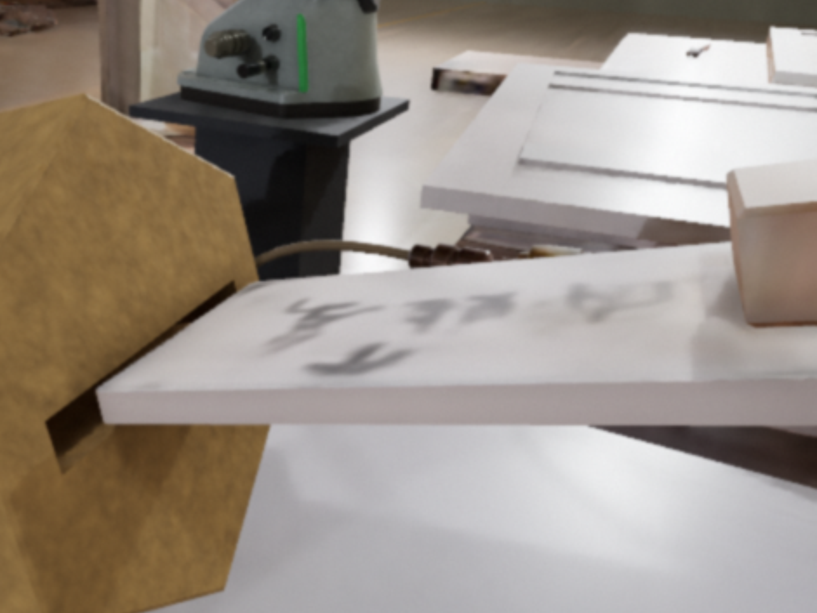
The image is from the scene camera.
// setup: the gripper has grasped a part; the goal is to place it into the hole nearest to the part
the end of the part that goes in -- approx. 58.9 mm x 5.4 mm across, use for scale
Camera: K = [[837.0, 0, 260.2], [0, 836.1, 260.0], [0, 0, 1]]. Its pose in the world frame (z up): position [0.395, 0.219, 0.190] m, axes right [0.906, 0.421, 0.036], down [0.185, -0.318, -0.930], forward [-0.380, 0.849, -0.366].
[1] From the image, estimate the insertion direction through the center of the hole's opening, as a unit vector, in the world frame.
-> [-0.96, 0.00, -0.29]

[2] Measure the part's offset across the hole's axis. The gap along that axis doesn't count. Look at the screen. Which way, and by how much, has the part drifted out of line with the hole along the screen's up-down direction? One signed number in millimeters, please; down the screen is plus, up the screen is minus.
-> -3 mm

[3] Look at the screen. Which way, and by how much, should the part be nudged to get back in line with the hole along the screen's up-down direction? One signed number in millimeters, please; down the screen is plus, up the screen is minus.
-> +3 mm

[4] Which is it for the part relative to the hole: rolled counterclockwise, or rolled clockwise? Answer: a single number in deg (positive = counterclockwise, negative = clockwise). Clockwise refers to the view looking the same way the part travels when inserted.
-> -3

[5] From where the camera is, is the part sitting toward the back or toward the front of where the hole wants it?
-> back

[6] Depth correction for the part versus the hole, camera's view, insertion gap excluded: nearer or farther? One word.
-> nearer

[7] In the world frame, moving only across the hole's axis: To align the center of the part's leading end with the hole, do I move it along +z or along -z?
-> -z

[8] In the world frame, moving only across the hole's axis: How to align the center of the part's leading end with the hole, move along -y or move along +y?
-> -y

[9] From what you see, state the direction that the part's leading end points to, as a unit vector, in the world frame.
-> [-0.96, -0.01, -0.28]

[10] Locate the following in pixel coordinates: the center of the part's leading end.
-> (186, 341)

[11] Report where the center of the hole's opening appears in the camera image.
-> (162, 361)

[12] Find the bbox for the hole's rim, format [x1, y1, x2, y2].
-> [44, 279, 243, 475]

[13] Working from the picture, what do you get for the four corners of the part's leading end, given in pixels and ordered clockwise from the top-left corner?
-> (88, 391), (252, 282), (256, 306), (96, 423)

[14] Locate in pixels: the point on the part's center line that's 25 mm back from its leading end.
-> (310, 335)

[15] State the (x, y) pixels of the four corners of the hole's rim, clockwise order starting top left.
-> (44, 421), (233, 279), (243, 319), (62, 475)

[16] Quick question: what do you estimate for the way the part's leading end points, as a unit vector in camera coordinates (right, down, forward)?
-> [-0.88, 0.08, 0.46]

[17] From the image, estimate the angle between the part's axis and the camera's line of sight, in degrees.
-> 57

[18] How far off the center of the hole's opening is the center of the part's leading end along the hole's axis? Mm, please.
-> 3 mm

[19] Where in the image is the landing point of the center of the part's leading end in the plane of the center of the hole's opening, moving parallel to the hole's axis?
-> (173, 342)
